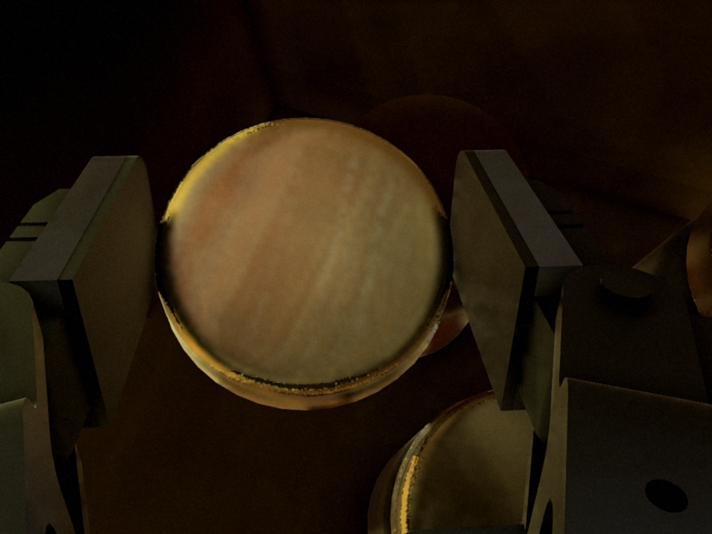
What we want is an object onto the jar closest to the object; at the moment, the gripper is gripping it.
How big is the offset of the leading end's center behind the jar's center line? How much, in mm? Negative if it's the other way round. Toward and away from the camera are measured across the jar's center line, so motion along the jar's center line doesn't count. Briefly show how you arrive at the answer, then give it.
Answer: Leading end at [306, 266], jar at [433, 175]
Gap along the axis ≈ 18.3 mm
Pushed straight on, it lands at [307, 298]
Its miss has a component of 145.8 px toward the viewer
Scale that way ≈ 4.26 px/mm
Offset = 145.8 / 4.26 = 34.2 mm
So: -34.2

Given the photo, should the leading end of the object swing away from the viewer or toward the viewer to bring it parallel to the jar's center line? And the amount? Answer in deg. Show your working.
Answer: If it were straight, the object would be seen about 21° from end-on
It's seen about 20° from end-on
Its upper end leans 21 - 20 = 1° toward the viewer, so its leading end points away from the viewer
So: 1° toward

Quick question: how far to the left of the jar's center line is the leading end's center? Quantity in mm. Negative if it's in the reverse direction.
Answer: 20.9
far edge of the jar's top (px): [447, 95]
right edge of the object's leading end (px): [447, 295]
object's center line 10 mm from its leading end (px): [306, 245]
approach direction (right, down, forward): [-0.06, 0.36, 0.93]
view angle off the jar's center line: 31°
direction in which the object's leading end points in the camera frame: [-0.05, 0.34, 0.94]
